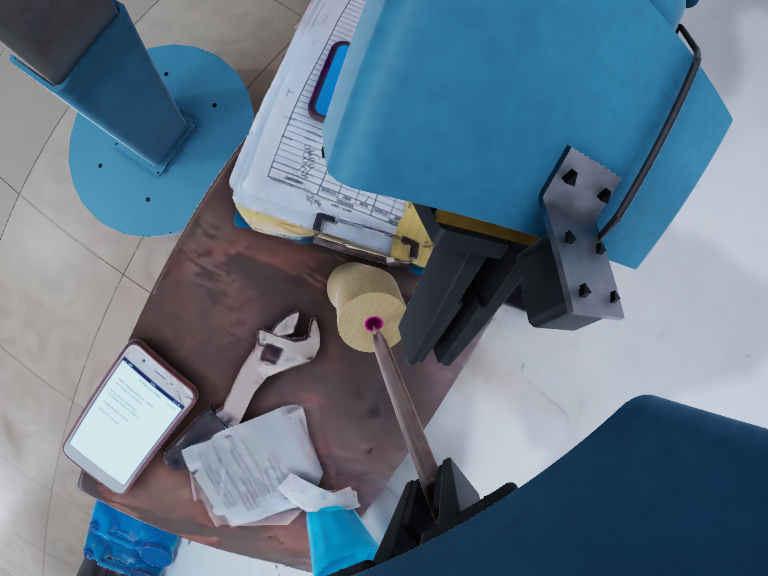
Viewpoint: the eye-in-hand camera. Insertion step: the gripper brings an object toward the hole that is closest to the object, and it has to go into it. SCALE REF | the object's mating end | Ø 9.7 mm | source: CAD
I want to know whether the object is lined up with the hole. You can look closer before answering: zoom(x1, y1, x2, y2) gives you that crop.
zoom(310, 270, 410, 370)
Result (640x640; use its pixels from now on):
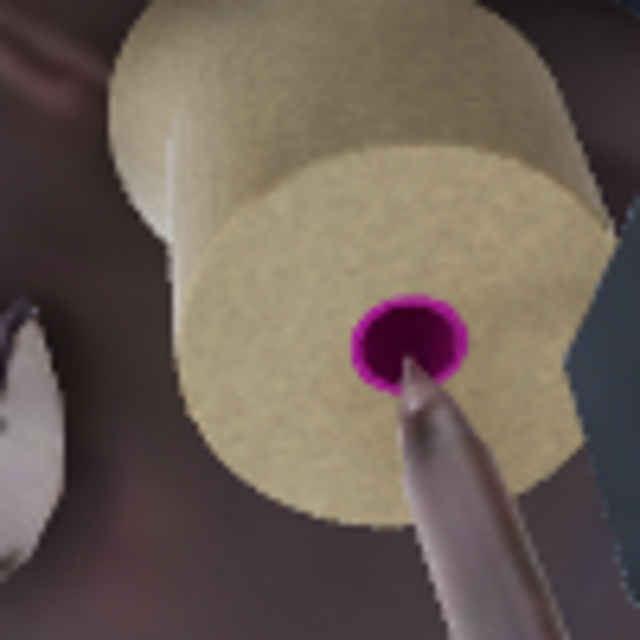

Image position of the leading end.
[408, 360]

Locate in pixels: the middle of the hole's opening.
[409, 345]

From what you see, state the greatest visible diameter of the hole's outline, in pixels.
97 px

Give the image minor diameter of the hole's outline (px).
80 px

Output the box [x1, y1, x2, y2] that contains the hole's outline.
[360, 304, 457, 386]

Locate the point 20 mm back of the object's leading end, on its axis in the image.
[448, 470]

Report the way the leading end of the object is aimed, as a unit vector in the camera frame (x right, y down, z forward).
[-0.22, -0.46, 0.86]

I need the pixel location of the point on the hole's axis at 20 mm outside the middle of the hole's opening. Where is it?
[433, 456]

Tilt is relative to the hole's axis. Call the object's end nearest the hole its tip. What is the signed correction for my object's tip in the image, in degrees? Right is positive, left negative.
4°

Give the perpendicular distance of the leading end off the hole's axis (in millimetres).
0.5 mm
